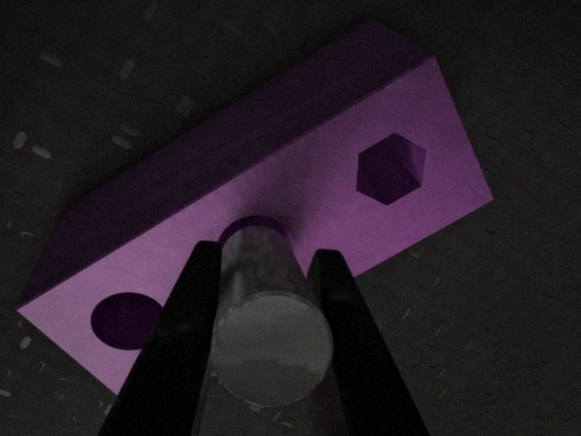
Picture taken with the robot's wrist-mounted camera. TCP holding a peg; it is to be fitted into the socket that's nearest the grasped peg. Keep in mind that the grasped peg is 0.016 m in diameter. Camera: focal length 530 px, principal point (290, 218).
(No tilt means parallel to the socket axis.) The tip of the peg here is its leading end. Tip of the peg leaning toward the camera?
No

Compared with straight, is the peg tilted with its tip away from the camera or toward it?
It's tilted with its tip away from the camera.

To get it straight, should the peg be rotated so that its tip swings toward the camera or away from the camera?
Toward the camera
